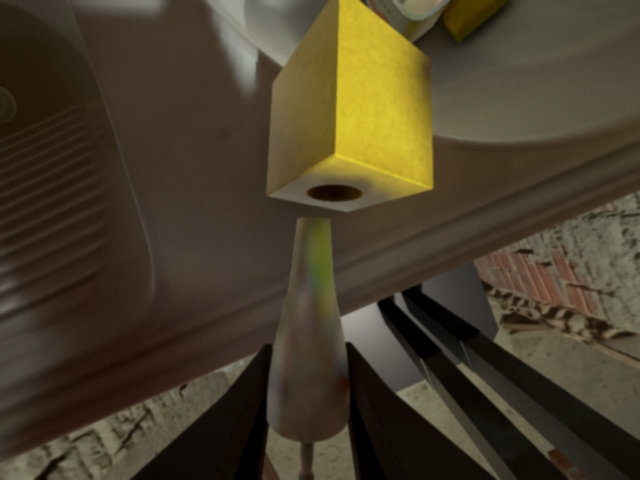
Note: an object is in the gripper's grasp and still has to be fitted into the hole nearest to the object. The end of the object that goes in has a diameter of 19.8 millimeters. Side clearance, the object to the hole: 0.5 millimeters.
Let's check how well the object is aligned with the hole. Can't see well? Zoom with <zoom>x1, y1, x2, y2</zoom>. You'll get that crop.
<zoom>190, 110, 500, 420</zoom>
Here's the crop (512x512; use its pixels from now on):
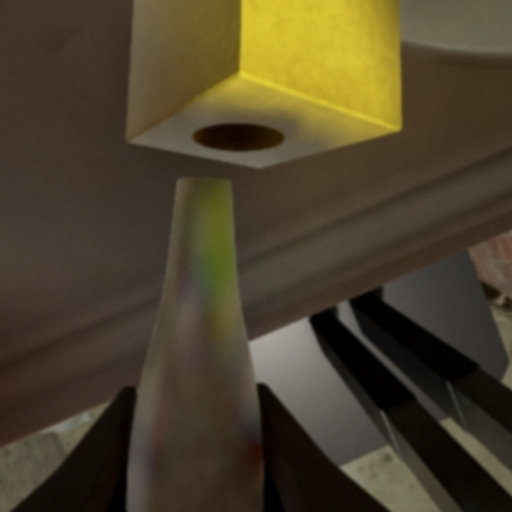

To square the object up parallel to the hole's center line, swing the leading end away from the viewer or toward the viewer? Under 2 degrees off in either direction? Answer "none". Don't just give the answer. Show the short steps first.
If it were straight, the object would be seen about 78° from end-on
It's seen about 84° from end-on
Its tail end leans 84 - 78 = 6° away from the viewer, so its leading end points toward the viewer
So: Away

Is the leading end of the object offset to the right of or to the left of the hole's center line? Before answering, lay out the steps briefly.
Leading end at (204, 180), hole at (238, 138)
Gap along the axis ≈ 9.6 mm
Pushed straight in, it lands at (205, 138)
Its miss has a component of 32.3 px to the left
Scale that way ≈ 4.45 px/mm
Offset = 32.3 / 4.45 = 7.3 mm
So: Left
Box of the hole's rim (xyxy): [192, 123, 285, 151]
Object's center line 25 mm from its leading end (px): (201, 293)
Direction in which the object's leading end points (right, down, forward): [0.03, -1.00, 0.03]
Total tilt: 5 degrees
